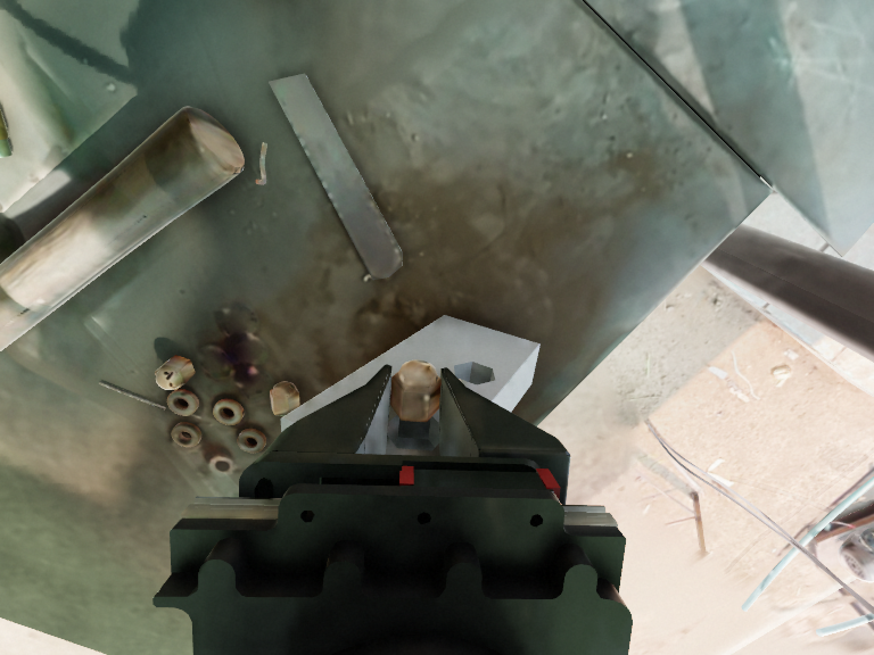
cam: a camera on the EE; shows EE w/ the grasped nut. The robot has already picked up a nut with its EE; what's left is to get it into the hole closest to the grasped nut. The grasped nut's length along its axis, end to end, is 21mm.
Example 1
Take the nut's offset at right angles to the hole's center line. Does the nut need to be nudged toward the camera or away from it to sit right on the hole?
Toward it

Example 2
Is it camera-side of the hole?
No.

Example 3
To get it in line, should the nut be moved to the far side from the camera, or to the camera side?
To the camera side, 5.2 mm.

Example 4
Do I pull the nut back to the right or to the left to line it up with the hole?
right

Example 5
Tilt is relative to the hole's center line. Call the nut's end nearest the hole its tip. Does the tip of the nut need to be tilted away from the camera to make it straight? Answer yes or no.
no

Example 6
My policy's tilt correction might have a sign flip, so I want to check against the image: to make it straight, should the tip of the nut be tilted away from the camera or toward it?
The tip should be tilted toward the camera.

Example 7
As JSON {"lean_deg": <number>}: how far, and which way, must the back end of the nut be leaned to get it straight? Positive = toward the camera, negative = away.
{"lean_deg": -5}
